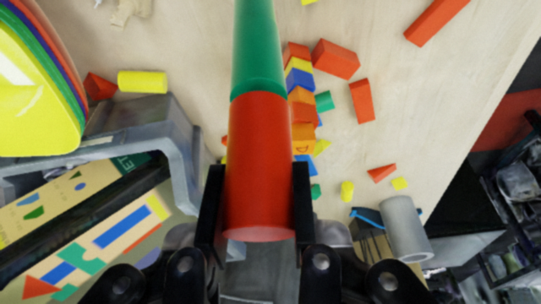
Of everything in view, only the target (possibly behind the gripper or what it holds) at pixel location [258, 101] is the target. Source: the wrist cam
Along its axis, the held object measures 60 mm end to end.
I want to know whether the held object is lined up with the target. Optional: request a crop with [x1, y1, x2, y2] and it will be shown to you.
[180, 60, 410, 290]
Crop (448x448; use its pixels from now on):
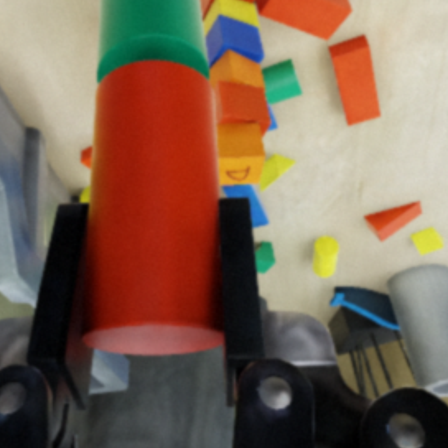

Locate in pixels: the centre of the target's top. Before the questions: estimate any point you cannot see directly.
(153, 80)

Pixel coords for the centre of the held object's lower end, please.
(155, 97)

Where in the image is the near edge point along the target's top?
(151, 34)

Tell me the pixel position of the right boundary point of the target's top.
(210, 77)

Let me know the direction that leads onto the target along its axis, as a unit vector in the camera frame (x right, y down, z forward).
[-0.06, -0.81, 0.59]

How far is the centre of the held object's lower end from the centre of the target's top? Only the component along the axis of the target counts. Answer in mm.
8.0 mm

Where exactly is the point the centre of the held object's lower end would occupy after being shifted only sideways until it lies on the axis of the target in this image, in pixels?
(154, 102)

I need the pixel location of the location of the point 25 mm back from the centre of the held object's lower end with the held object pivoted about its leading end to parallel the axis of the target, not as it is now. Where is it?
(159, 178)

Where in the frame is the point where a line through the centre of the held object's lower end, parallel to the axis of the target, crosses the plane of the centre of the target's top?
(154, 75)

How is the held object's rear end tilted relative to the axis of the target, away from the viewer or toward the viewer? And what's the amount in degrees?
8 degrees away

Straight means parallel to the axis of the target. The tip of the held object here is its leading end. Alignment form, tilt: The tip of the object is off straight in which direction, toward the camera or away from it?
The tip is off straight by 8° toward the camera.

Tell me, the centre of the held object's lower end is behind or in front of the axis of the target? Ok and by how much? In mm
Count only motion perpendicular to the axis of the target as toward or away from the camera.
1.8 mm in front

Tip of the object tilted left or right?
Right

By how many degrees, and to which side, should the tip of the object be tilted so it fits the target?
3° to the left
